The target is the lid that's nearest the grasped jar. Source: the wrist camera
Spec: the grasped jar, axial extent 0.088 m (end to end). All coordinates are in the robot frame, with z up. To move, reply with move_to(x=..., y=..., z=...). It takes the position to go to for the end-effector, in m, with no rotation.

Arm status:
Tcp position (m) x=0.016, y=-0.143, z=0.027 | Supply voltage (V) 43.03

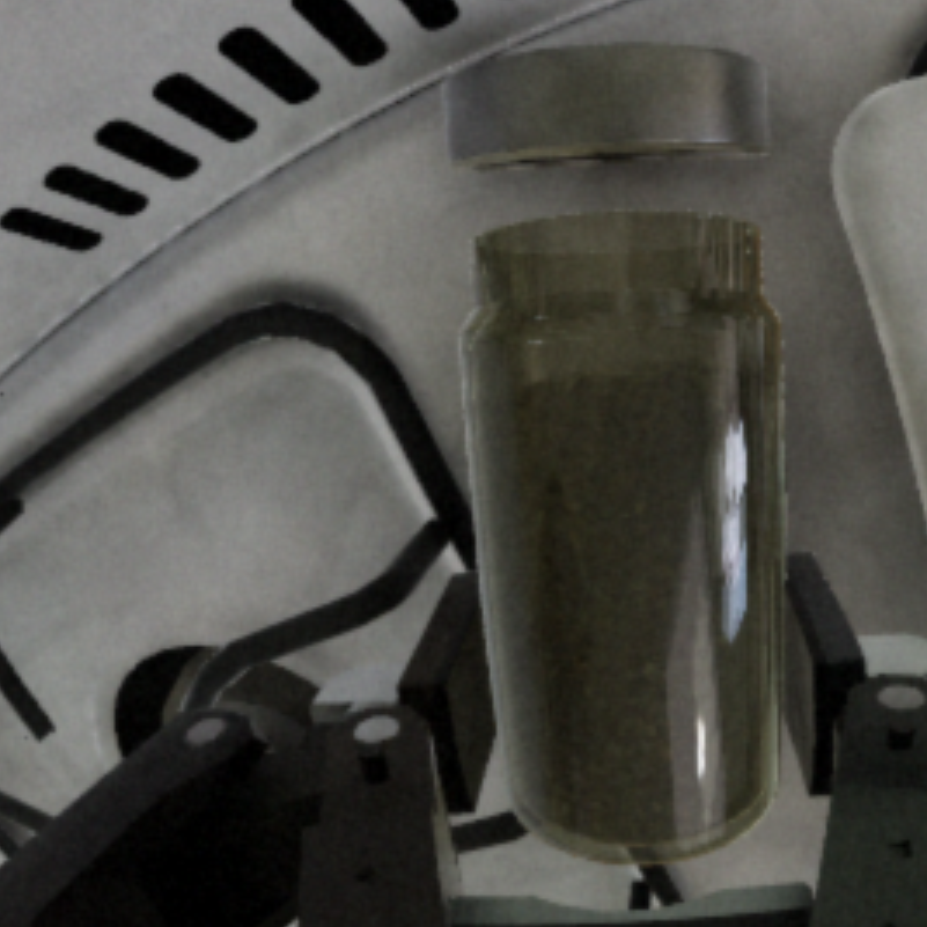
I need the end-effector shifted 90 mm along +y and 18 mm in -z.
move_to(x=0.016, y=-0.053, z=0.009)
